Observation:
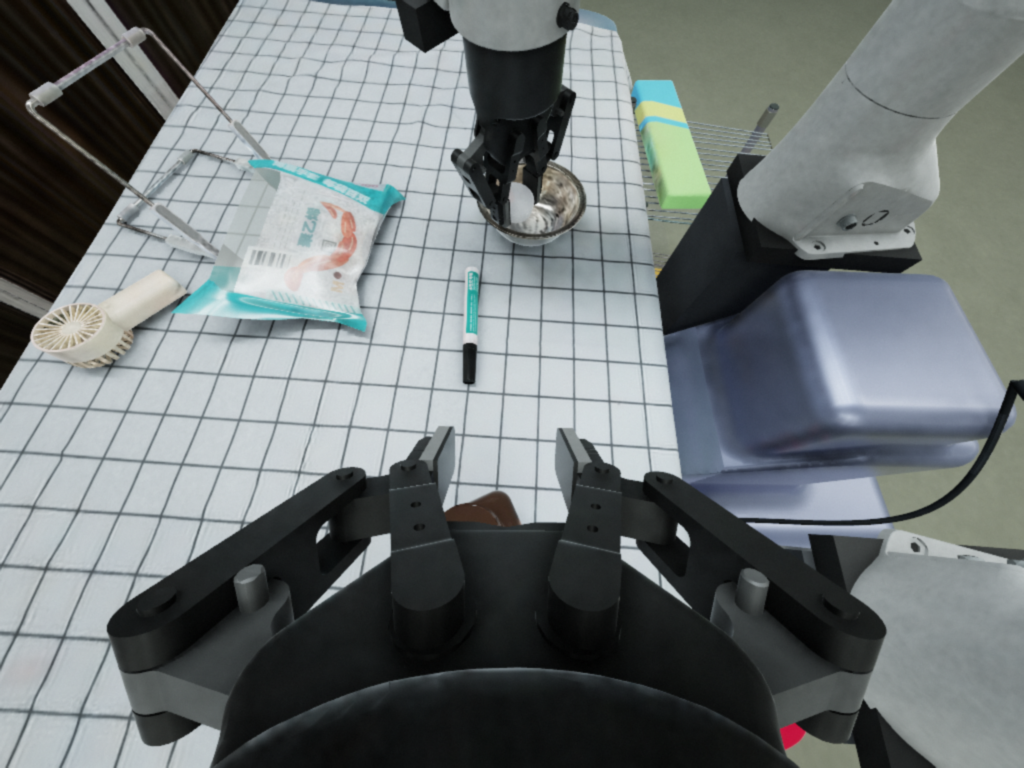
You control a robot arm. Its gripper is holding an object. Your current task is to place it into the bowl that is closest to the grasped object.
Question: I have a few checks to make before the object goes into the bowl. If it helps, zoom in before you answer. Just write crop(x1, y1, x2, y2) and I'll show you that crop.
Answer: crop(380, 70, 650, 340)
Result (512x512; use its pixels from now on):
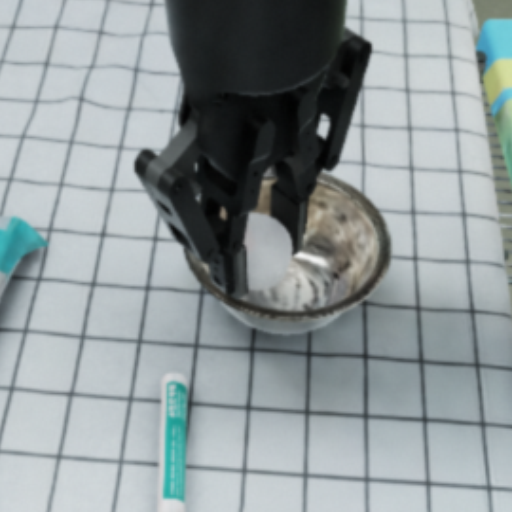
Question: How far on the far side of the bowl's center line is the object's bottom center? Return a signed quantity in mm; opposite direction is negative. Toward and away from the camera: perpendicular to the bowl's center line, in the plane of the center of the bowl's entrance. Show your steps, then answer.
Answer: Bottom at (254, 259), bowl at (288, 239)
Gap along the axis ≈ 10.0 mm
Pushed straight in, it lands at (254, 273)
Its miss has a component of 35.7 px to the near side
Scale that way ≈ 1.17 px/mm
Offset = 35.7 / 1.17 = 30.5 mm
=> -30.5
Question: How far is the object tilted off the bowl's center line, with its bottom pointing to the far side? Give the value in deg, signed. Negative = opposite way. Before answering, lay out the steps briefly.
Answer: Bottom at (254, 259)
10 mm back along its center line: (257, 249)
If it were straight, that would be at (255, 245)
The difference has a component of 2.9 px to the near side
At about 1.23 px/mm, that's 2.9 / 1.23 = 2.4 mm
Its top leans asin(2.4 / 10) = 14° that way, so its bottom points to the far side
=> 14
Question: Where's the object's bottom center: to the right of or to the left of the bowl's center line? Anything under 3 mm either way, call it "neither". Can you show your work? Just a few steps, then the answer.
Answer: Bottom at (254, 259), bowl at (288, 239)
Gap along the axis ≈ 10.0 mm
Pushed straight in, it lands at (254, 273)
Its miss has a component of 31.6 px left
Scale that way ≈ 1.58 px/mm
Offset = 31.6 / 1.58 = 20.0 mm
=> Left
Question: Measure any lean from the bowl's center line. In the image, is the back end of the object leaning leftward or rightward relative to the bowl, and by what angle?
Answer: Rightward, 8°
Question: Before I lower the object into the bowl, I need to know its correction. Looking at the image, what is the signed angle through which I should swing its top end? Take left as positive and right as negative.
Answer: 8°
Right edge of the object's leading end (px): (287, 264)
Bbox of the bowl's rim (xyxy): [195, 174, 381, 312]
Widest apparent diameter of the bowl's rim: 187 px
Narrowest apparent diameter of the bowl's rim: 137 px
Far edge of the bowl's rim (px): (292, 174)
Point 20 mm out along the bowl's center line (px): (291, 211)
